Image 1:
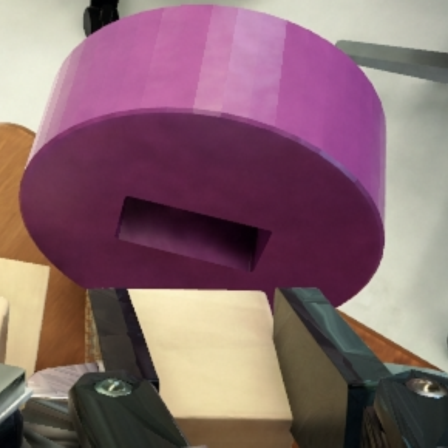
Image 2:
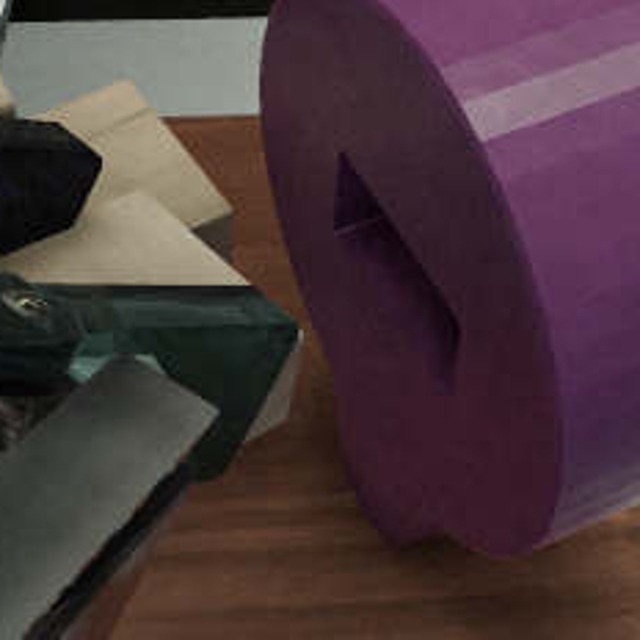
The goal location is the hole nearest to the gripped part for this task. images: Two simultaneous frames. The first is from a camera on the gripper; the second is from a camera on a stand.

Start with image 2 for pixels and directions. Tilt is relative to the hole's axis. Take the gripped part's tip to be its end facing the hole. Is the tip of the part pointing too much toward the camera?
No
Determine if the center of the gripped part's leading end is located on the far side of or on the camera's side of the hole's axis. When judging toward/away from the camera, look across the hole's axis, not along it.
camera's side
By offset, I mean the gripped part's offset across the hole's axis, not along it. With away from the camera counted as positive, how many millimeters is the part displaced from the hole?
-6.7 mm
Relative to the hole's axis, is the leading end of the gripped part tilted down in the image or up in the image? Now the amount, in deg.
up, 6°
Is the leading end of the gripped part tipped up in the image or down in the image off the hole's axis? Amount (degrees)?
up, 6°
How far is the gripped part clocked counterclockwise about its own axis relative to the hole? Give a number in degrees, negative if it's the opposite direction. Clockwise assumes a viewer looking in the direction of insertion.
+4
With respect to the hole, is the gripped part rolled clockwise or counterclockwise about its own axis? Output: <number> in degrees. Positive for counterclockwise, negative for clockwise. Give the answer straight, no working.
+4
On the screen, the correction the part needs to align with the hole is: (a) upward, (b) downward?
(b) downward
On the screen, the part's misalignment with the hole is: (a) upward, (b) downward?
(a) upward
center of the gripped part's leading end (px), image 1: (181, 312)
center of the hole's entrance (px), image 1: (190, 234)
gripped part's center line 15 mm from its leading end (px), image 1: (193, 375)
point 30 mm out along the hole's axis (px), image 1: (169, 353)
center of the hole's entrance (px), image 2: (394, 275)
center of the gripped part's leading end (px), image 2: (216, 301)
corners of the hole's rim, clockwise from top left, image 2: (340, 146), (462, 325), (448, 404), (333, 230)
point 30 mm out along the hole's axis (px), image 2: (177, 356)
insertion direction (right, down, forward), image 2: [0.85, -0.35, 0.39]
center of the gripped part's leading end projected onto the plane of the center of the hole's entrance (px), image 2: (399, 234)
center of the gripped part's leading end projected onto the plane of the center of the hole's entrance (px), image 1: (198, 213)
